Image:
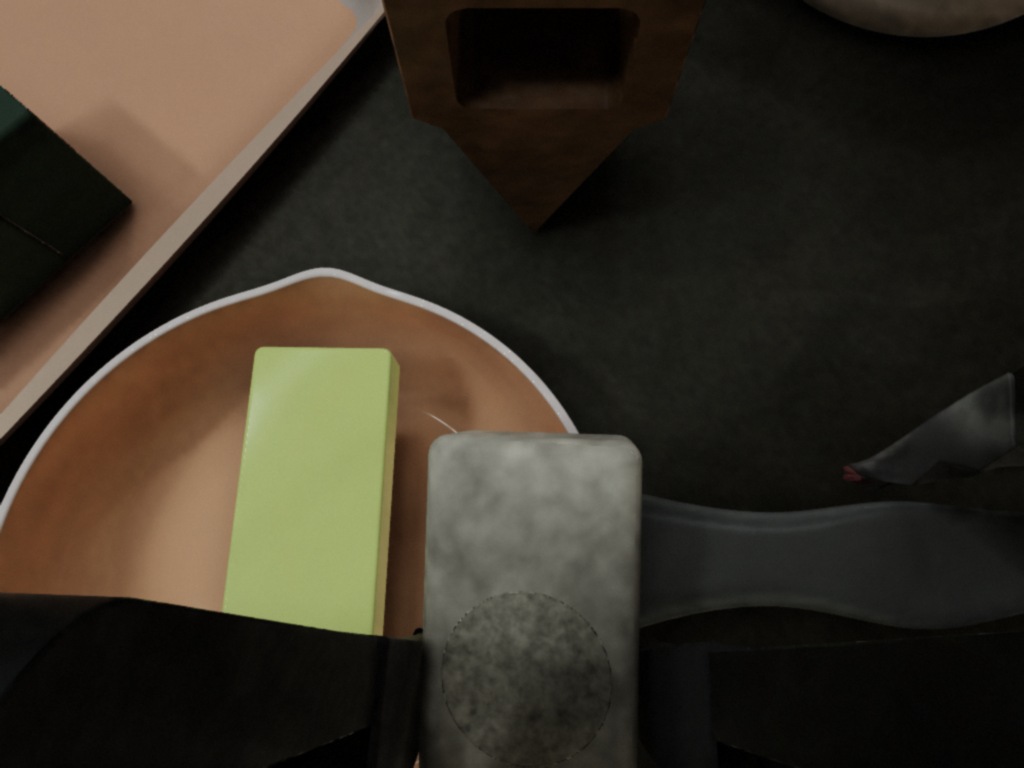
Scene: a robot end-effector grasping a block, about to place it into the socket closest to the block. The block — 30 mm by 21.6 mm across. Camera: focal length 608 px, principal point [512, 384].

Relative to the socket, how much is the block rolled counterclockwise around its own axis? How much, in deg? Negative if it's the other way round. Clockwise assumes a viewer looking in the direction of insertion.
8

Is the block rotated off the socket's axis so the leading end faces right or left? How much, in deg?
right, 1 deg

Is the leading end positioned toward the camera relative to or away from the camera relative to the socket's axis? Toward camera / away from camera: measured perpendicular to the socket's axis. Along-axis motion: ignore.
away

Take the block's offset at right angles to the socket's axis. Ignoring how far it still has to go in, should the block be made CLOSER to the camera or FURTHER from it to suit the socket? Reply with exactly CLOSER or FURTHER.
CLOSER

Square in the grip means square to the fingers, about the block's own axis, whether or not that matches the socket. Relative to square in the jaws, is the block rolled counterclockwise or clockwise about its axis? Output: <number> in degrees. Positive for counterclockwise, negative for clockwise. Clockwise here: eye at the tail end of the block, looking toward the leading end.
7

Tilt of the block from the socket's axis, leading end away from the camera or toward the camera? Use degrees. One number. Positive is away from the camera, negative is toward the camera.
-12

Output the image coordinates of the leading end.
[539, 434]

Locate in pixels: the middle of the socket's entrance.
[540, 63]

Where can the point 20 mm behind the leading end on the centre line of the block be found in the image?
[536, 566]

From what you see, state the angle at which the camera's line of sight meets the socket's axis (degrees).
48 deg

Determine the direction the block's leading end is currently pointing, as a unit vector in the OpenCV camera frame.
[0.03, -1.00, 0.04]

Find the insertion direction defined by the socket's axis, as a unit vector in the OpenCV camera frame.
[0.01, -0.97, 0.25]

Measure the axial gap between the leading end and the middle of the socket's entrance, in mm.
63.4 mm

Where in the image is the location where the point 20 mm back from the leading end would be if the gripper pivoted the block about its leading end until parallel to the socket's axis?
[538, 571]

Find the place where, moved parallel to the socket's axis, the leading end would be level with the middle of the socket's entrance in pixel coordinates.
[540, 83]
